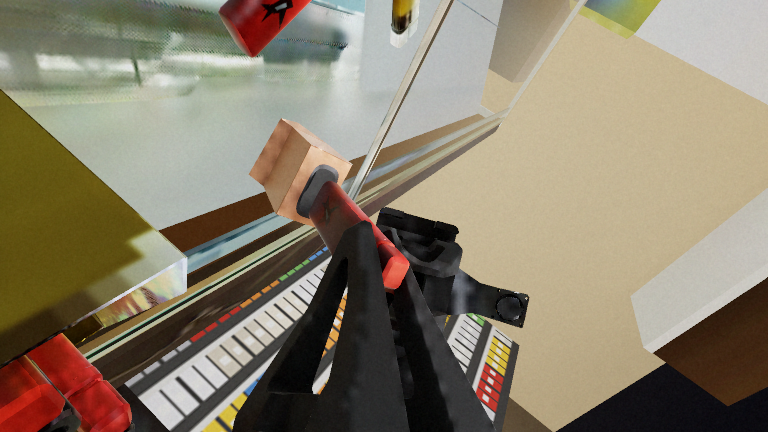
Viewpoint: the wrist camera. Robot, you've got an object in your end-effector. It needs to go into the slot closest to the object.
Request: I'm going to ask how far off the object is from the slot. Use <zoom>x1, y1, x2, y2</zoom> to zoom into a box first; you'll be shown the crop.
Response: <zoom>260, 150, 370, 260</zoom>
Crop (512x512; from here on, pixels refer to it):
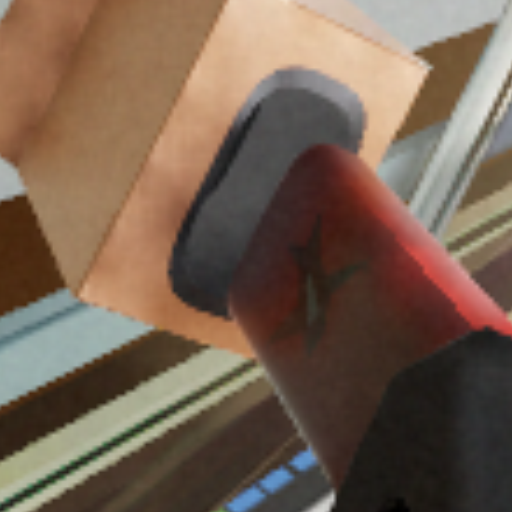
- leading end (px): (293, 233)
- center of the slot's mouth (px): (267, 196)
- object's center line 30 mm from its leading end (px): (378, 349)
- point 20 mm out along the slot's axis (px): (321, 266)
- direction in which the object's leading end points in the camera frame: [-0.42, -0.42, 0.81]
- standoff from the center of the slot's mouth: 1.9 mm
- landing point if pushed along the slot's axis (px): (288, 226)
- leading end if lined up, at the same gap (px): (272, 202)
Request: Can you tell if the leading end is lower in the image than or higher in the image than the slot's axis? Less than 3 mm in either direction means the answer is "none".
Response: lower
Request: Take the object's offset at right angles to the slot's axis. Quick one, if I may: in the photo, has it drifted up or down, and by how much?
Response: Down, 4.1 mm
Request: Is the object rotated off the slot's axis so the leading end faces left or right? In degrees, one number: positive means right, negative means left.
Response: +1
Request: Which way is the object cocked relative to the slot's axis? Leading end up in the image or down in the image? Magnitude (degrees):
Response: 0°
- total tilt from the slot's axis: 1°
